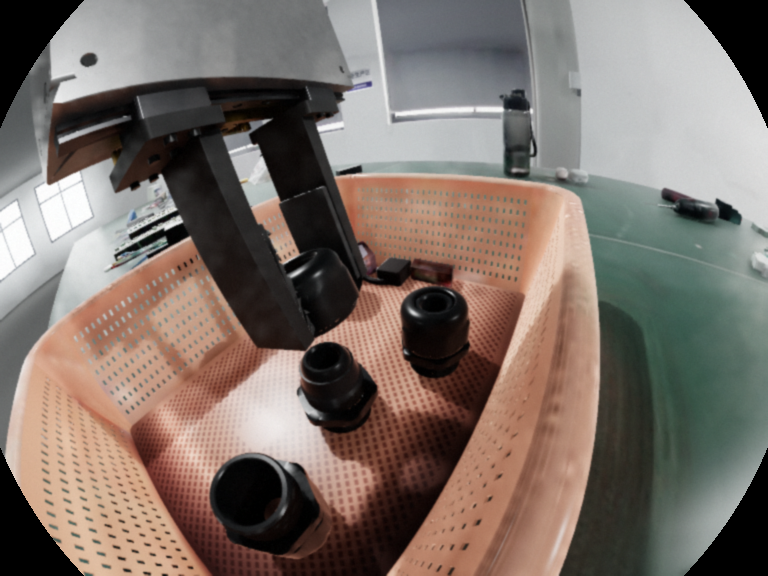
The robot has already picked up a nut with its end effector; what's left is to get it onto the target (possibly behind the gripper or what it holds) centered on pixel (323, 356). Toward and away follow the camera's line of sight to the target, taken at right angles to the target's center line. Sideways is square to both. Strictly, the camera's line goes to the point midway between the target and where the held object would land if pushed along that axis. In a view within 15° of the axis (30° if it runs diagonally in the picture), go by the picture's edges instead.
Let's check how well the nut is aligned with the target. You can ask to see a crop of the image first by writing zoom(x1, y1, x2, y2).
zoom(210, 190, 410, 390)
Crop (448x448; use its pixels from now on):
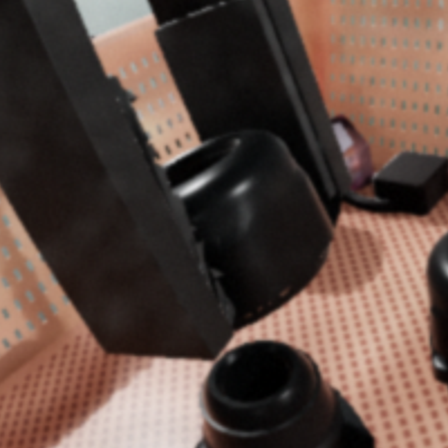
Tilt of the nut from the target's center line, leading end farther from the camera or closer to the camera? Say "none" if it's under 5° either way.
Closer
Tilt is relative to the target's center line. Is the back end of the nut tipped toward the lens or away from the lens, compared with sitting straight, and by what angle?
Away from the lens, 11°
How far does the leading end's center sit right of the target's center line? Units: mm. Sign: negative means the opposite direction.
4.5
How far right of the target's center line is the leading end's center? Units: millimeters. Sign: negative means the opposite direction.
4.5
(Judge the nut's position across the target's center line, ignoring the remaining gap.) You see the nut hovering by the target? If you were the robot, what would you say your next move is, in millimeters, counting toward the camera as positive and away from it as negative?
+6.5 mm
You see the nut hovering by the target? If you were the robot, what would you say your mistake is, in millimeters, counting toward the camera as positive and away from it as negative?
-6.5 mm
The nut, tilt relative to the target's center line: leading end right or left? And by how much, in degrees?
Right, 12°
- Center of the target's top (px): [253, 372]
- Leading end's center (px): [246, 280]
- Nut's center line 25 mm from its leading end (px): [186, 174]
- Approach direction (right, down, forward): [0.11, 0.84, 0.53]
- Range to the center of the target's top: 13.7 cm
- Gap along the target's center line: 18.4 mm
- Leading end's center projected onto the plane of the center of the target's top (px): [267, 346]
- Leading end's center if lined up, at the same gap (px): [230, 305]
